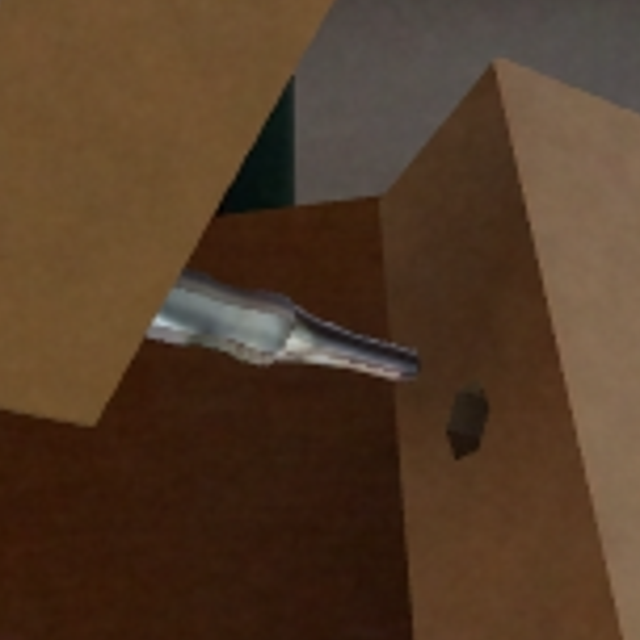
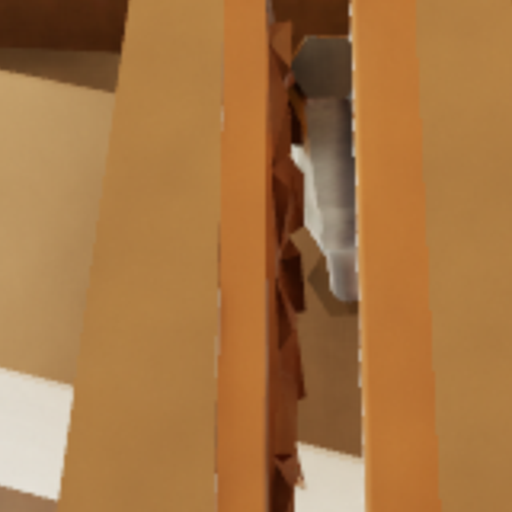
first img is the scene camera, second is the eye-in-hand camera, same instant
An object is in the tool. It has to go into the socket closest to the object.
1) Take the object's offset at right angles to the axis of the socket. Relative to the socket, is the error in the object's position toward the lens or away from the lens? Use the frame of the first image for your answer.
Toward the lens
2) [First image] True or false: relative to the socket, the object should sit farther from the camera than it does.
True
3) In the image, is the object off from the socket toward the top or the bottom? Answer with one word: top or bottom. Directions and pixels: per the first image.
top
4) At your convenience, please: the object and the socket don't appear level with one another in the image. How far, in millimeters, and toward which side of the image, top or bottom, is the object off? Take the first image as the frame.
Toward the top, 3 mm
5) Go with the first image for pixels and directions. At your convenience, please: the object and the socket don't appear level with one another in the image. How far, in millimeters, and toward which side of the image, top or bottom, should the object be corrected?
Toward the bottom, 3 mm
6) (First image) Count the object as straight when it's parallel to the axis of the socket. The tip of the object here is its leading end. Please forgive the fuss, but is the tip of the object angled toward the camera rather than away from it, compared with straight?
Yes
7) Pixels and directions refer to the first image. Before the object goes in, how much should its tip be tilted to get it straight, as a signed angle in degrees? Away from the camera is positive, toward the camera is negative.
+3°
